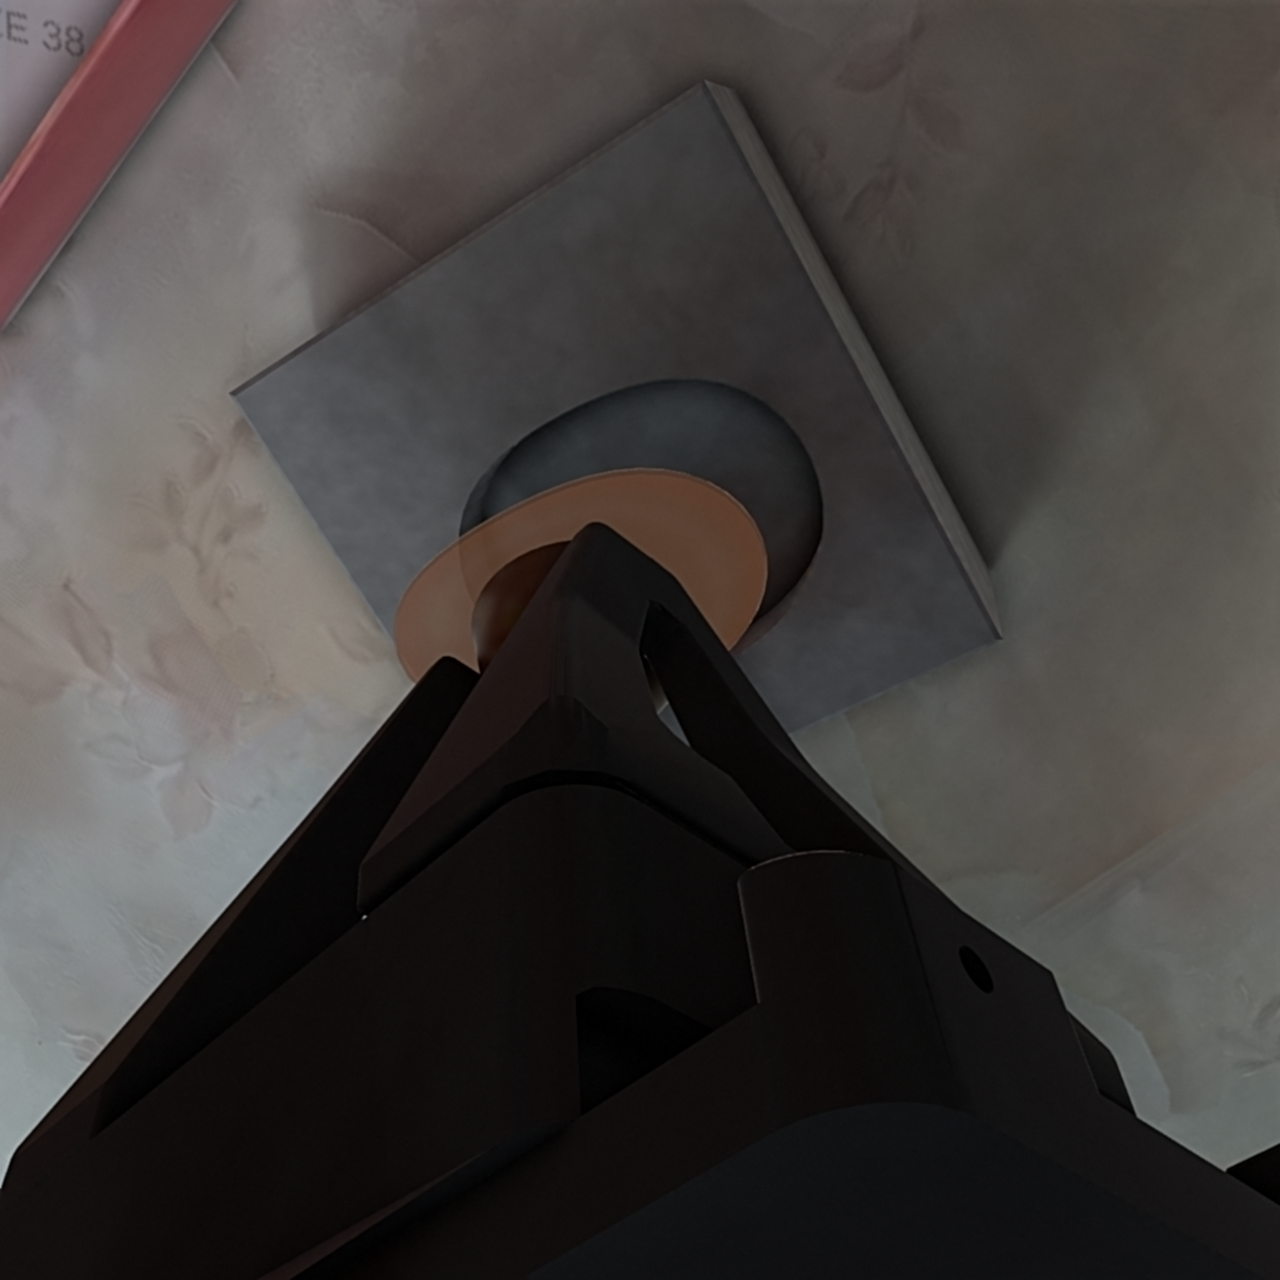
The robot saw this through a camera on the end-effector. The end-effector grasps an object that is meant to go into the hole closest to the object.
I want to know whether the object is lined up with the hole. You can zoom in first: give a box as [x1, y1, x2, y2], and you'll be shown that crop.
[290, 200, 1060, 970]
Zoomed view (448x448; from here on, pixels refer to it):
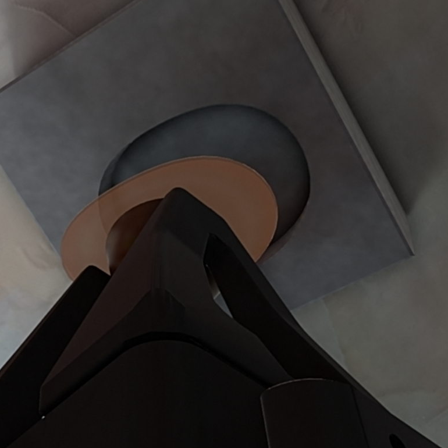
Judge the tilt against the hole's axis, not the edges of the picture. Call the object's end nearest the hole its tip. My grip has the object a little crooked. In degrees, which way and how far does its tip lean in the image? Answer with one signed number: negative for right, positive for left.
17°
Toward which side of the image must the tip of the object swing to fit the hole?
Right
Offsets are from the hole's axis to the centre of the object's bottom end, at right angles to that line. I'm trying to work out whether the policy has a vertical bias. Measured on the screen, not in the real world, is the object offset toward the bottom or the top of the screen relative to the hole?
Bottom
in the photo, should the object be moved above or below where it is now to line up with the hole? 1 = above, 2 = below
1
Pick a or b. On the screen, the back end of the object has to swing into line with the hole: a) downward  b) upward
b
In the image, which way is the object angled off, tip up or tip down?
Tip up
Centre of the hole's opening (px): (201, 196)
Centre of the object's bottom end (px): (168, 235)
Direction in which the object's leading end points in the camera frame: [-0.12, -0.67, 0.73]
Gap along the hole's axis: 9.8 mm
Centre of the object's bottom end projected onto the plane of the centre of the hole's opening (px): (178, 222)
